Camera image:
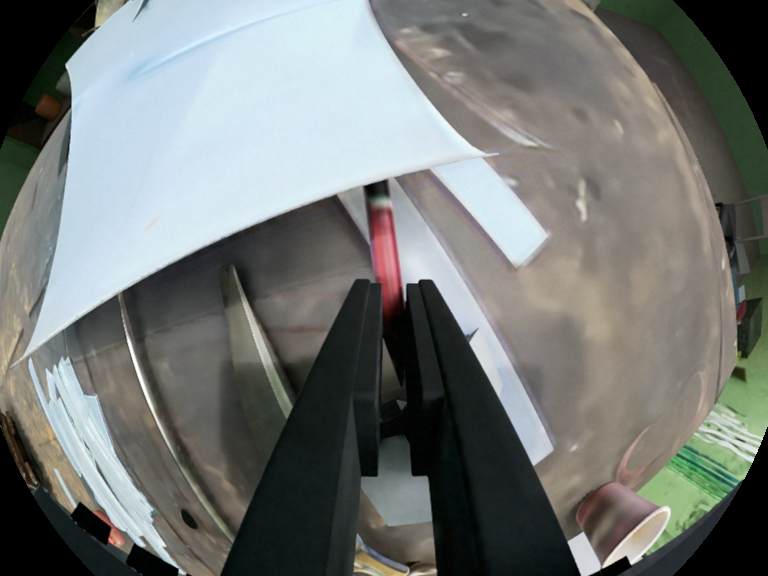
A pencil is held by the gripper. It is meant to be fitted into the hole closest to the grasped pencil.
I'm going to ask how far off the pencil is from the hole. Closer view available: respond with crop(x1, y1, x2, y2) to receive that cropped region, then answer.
crop(300, 270, 510, 480)
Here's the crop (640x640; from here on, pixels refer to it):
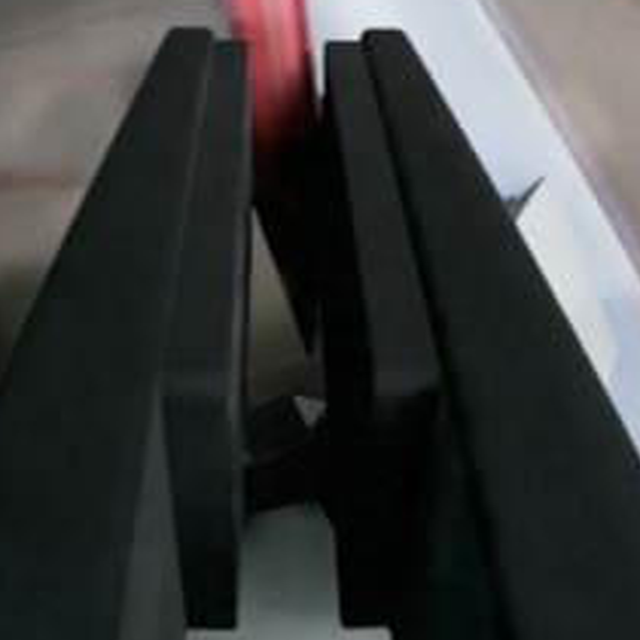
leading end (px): (310,355)
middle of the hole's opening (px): (260,431)
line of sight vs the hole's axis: 69°
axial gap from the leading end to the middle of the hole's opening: 2 mm
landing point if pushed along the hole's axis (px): (317,370)

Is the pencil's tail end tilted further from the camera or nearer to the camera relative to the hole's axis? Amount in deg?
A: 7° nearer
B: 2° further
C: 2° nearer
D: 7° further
A

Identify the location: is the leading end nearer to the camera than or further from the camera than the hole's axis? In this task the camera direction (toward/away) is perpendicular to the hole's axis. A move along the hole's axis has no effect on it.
further

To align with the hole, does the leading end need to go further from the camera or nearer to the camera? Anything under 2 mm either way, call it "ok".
nearer

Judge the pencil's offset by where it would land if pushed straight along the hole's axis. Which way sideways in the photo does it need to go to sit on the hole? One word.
left

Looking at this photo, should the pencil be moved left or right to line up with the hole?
It should be moved left.

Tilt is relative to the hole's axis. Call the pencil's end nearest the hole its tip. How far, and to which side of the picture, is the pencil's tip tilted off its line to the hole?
17° to the left
